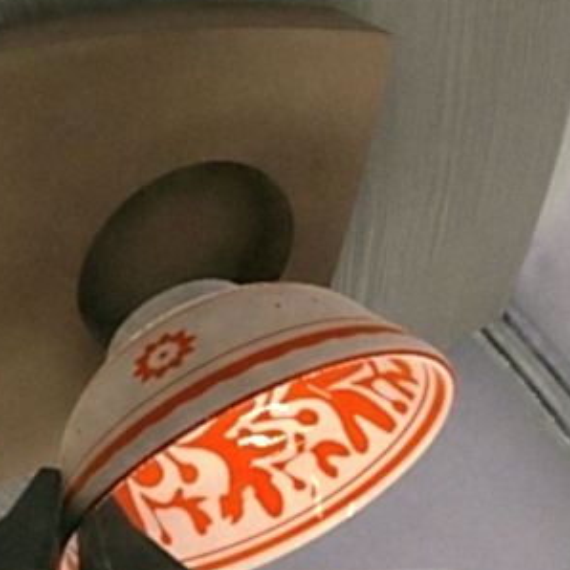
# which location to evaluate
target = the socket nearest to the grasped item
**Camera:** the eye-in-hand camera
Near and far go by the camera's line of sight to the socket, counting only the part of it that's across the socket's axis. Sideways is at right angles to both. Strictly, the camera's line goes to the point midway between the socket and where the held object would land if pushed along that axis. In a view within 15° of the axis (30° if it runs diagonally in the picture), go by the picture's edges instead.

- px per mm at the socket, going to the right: 3.4
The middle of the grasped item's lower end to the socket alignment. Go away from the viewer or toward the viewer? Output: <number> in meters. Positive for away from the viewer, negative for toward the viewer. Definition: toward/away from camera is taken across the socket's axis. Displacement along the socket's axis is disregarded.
-0.0161
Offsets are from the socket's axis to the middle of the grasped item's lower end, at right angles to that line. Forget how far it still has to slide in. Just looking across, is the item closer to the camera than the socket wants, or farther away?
farther away
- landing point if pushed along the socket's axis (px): (173, 328)
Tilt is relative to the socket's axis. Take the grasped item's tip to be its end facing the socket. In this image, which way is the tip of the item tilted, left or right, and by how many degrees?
Right, 4 degrees
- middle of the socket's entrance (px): (193, 270)
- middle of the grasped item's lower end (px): (182, 341)
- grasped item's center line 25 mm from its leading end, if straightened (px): (221, 399)
